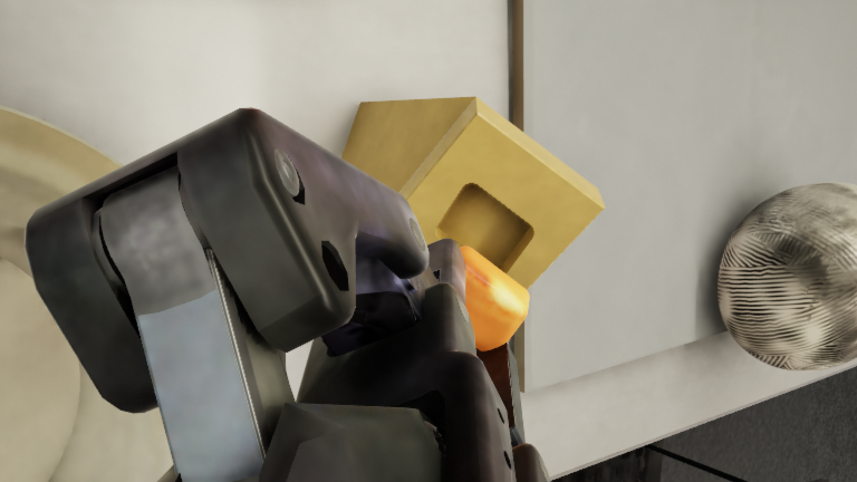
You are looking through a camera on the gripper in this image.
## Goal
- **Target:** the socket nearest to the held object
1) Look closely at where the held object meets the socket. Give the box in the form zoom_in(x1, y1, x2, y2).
zoom_in(320, 80, 610, 370)
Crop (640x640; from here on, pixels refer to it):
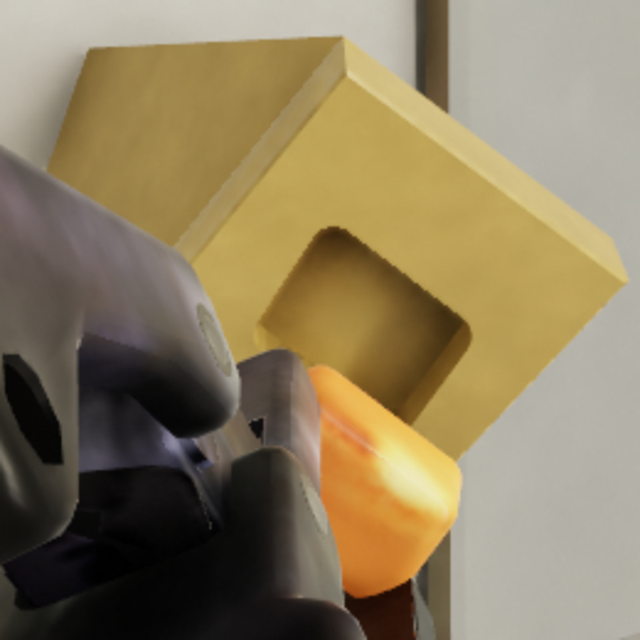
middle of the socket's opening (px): [363, 335]
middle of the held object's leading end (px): [354, 459]
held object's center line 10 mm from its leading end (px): [350, 506]
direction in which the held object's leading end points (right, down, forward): [0.11, -0.43, 0.90]
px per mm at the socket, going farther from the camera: 7.1
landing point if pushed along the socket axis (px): [346, 328]
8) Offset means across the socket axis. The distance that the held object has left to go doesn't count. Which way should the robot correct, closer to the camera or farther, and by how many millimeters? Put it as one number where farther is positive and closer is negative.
+1.1 mm
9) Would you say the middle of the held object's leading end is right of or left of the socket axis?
left
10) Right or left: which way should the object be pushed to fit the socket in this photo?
It should be pushed to the right.
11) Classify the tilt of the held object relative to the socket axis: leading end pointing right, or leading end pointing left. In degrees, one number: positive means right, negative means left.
4.4
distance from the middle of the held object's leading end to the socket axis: 2.3 mm
